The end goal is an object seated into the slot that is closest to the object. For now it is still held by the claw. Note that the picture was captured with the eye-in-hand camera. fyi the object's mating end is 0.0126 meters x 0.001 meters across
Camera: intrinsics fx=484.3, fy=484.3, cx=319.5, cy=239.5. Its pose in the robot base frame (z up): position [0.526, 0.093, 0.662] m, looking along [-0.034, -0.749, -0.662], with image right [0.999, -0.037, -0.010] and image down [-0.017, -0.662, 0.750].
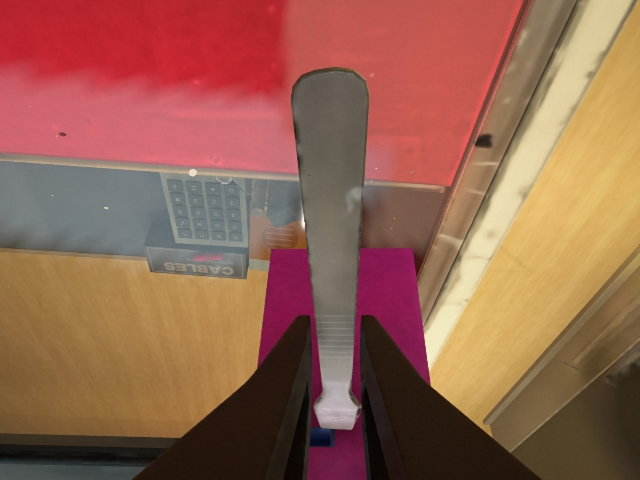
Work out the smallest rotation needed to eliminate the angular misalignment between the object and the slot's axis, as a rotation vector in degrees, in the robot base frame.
[1, 0, 0]
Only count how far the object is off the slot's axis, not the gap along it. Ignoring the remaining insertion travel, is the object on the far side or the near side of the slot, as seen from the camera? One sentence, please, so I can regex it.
It is on the near side.
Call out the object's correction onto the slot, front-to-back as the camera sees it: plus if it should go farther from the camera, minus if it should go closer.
+1.4 mm
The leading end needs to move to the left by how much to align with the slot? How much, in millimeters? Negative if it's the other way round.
10.6
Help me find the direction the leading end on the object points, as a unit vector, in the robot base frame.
[0.00, -1.00, 0.01]
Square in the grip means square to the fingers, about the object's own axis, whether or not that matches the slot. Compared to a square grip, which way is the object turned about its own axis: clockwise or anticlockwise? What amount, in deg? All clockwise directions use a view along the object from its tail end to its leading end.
clockwise, 1°
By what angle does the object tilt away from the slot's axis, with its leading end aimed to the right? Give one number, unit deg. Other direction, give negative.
0
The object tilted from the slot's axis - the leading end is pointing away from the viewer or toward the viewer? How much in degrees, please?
toward, 1°
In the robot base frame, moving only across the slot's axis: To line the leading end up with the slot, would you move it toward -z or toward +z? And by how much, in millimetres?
-z, 0.2 mm
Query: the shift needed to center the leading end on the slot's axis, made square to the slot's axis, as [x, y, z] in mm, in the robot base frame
[-10.7, 0.0, -0.2]
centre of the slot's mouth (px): [304, 436]
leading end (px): [337, 428]
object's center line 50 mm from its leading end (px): [334, 348]
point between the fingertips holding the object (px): [335, 335]
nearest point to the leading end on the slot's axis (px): [303, 427]
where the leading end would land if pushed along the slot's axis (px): [337, 437]
